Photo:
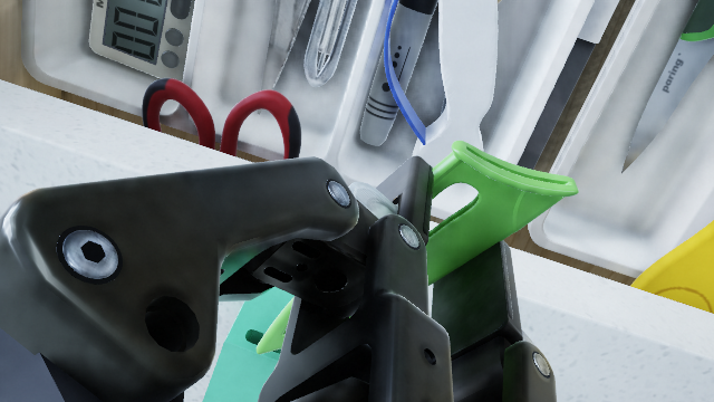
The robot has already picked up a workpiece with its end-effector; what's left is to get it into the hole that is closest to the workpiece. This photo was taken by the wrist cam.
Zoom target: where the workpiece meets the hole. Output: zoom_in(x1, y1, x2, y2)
zoom_in(200, 272, 330, 402)
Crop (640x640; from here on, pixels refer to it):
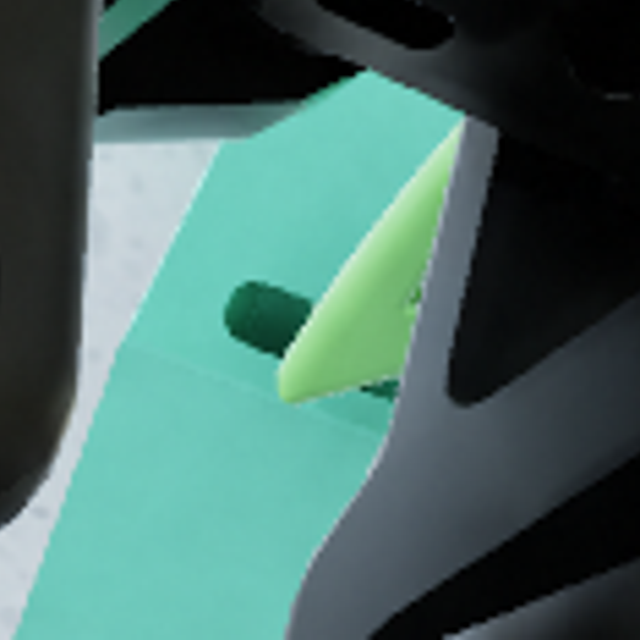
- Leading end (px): (292, 378)
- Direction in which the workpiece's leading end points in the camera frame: [-0.74, 0.53, 0.40]
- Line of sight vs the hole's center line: 47 degrees
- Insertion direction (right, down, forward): [-0.36, 0.82, 0.45]
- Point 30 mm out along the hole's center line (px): (472, 8)
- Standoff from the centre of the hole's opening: 5.8 mm
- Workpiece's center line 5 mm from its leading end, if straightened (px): (314, 323)
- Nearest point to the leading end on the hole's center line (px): (359, 283)
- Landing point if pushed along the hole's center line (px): (267, 441)
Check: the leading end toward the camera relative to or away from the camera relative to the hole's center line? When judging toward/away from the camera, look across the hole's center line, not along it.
Toward
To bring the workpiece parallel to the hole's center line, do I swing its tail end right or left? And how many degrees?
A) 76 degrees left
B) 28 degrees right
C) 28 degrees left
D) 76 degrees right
C
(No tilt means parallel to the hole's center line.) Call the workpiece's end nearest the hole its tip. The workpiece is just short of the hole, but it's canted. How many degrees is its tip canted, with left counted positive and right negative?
+28°
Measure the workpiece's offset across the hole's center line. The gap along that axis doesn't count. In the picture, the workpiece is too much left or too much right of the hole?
Too much left
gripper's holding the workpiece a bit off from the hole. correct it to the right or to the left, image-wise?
to the right
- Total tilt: 28 degrees
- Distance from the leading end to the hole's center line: 10.6 mm
